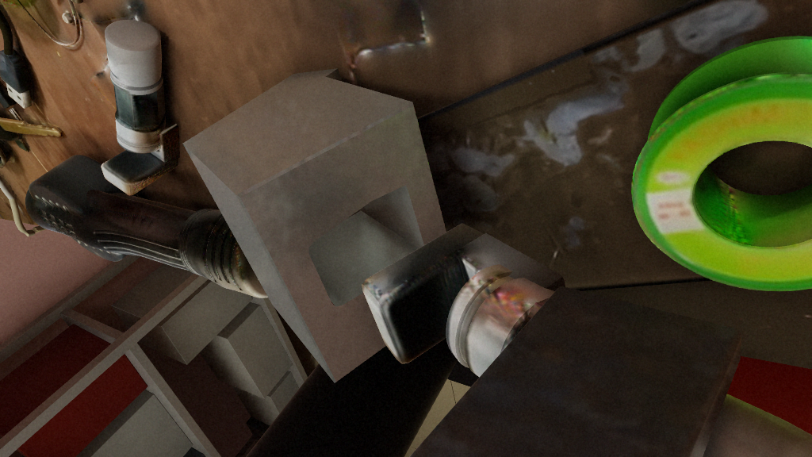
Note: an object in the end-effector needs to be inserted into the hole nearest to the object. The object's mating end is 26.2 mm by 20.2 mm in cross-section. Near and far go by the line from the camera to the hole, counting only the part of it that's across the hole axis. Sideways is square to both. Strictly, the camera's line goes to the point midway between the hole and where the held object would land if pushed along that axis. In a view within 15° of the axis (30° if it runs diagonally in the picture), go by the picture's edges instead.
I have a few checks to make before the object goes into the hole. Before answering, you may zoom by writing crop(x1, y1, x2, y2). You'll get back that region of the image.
crop(240, 120, 570, 450)
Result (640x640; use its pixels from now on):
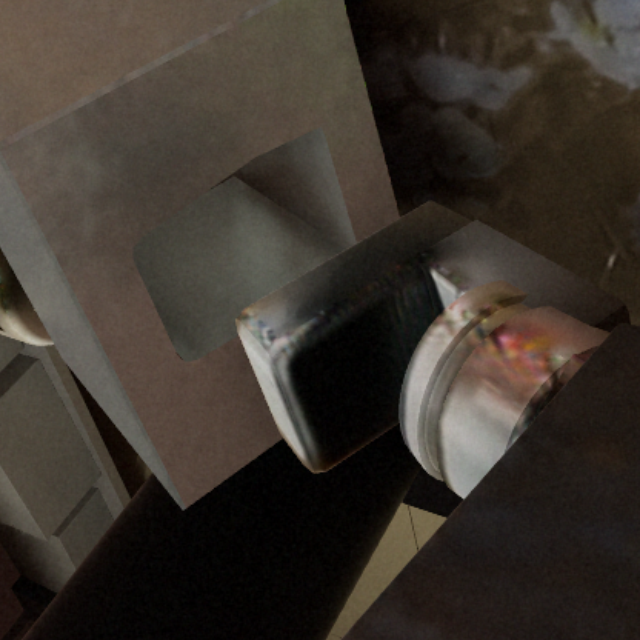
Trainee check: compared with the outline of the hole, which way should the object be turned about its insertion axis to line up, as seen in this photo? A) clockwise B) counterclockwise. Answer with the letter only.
B
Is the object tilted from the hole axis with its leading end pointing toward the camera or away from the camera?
away
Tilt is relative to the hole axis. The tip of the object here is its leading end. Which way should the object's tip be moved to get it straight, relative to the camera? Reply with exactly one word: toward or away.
toward
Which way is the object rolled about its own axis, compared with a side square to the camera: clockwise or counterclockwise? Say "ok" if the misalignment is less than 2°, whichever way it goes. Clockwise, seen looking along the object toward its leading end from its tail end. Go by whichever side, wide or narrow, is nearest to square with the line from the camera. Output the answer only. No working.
clockwise
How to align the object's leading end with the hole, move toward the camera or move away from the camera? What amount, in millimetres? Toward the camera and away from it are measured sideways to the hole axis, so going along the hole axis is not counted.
away, 3.3 mm
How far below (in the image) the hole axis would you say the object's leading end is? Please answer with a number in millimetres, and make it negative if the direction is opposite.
-0.3
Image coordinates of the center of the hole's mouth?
[252, 248]
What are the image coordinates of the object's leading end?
[349, 317]
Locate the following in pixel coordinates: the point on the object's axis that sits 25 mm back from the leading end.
[495, 426]
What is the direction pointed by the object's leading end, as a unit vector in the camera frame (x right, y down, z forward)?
[-0.50, -0.30, 0.81]
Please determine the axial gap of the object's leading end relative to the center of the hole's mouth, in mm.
24.6 mm
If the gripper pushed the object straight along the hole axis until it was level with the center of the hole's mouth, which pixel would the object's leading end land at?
[238, 234]
